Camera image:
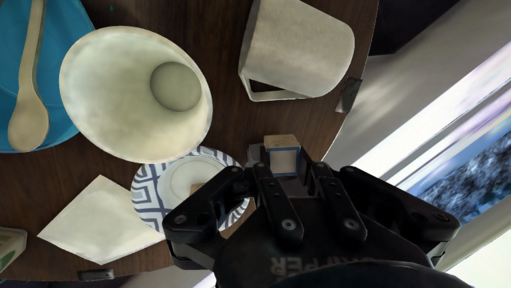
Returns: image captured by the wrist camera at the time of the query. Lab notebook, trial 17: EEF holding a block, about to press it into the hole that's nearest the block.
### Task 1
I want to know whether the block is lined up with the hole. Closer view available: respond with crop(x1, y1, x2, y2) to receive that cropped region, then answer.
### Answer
crop(200, 120, 350, 270)
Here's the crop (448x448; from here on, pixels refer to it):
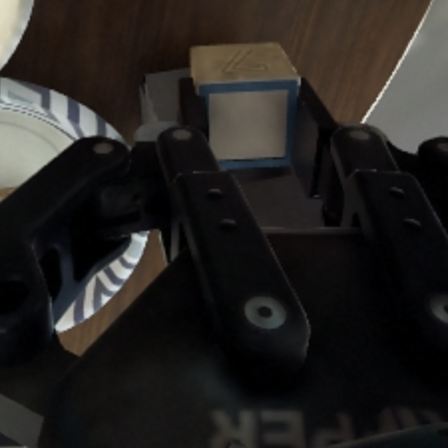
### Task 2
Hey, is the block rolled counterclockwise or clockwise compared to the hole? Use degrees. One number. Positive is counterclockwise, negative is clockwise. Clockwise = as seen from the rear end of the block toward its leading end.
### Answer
-9.3
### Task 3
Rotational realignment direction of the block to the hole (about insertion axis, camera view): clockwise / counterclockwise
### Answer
counterclockwise
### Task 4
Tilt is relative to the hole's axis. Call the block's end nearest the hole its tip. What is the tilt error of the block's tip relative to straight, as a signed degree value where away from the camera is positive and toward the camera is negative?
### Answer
-15.5°
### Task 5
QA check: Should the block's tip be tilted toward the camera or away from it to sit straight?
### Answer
The tip should be tilted 15.5° away from the camera.
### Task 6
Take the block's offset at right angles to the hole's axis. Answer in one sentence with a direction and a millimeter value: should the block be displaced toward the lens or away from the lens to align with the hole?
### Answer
It should be displaced 19 mm away from the lens.
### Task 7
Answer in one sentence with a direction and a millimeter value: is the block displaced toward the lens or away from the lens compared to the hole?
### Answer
It is displaced 19 mm toward the lens.
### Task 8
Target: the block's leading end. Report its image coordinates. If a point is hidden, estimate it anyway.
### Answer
(240, 144)
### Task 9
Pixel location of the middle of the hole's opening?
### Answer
(238, 149)
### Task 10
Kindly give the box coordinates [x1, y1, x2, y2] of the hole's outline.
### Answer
[187, 113, 295, 191]
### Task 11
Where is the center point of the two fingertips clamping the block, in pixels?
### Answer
(239, 101)
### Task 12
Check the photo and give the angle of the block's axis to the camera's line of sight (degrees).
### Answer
58.7
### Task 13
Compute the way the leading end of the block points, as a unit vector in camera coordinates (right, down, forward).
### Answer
[0.04, 0.92, 0.40]
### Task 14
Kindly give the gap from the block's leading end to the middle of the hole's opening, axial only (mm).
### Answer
23
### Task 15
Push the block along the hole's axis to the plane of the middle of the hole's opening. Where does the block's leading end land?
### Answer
(237, 188)
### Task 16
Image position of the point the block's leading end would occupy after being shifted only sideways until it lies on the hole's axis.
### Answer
(241, 106)
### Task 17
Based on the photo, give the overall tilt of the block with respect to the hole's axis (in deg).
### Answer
15.6
